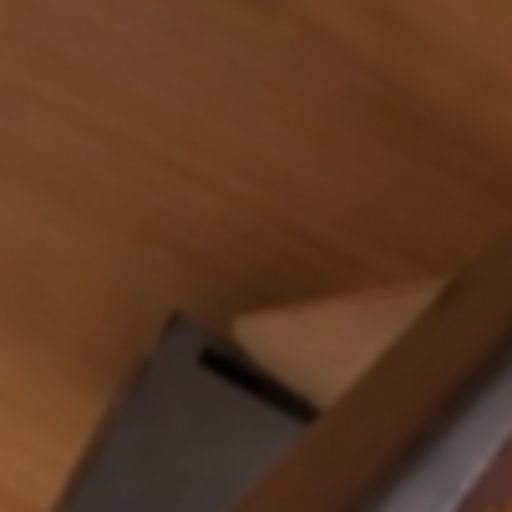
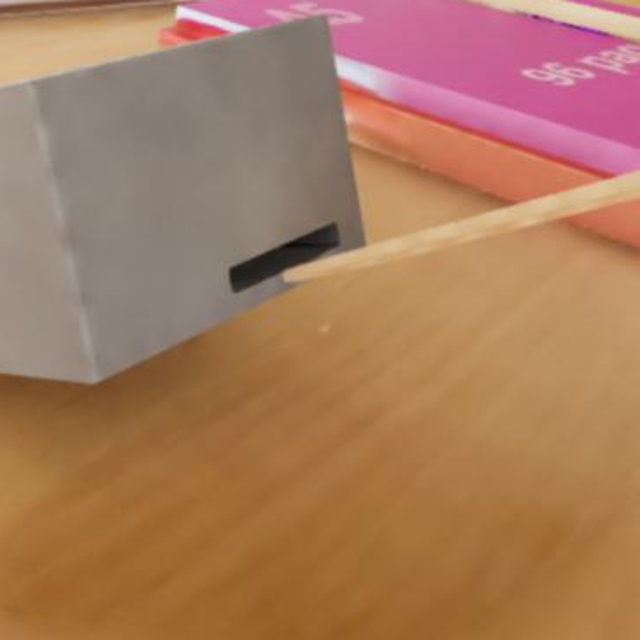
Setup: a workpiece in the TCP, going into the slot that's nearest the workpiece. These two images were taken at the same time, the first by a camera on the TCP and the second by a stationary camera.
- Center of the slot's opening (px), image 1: x=265, y=391
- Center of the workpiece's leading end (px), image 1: x=269, y=367
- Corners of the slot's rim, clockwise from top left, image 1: x=204, y=344, x=334, y=417, x=326, y=437, x=194, y=363
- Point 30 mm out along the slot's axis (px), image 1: x=324, y=343
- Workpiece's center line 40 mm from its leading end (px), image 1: x=358, y=365
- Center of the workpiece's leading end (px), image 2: x=313, y=272
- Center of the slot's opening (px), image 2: x=287, y=256
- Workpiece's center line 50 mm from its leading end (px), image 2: x=585, y=198
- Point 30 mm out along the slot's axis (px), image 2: x=458, y=254
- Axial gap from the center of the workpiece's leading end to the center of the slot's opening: 3.0 mm
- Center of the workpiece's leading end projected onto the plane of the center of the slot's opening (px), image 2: x=297, y=272
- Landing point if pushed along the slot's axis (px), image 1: x=264, y=371

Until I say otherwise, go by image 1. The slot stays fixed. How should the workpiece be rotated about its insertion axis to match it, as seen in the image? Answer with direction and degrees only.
counterclockwise 9 degrees

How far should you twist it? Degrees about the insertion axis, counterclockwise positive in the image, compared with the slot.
+9

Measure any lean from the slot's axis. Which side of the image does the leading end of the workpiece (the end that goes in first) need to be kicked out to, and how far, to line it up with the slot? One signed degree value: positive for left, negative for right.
-2°

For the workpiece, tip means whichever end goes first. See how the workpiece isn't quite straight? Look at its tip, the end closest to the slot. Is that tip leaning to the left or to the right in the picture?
Left

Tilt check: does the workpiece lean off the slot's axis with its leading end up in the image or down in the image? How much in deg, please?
Up, 16°

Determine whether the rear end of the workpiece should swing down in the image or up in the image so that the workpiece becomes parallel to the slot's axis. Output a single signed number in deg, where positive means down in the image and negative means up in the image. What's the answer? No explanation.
-16

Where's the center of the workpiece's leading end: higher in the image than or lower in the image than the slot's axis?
Higher

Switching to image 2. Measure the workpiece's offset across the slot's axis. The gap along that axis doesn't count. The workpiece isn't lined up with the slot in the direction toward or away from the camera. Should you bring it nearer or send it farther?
Nearer

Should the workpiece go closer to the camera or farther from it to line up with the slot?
Closer
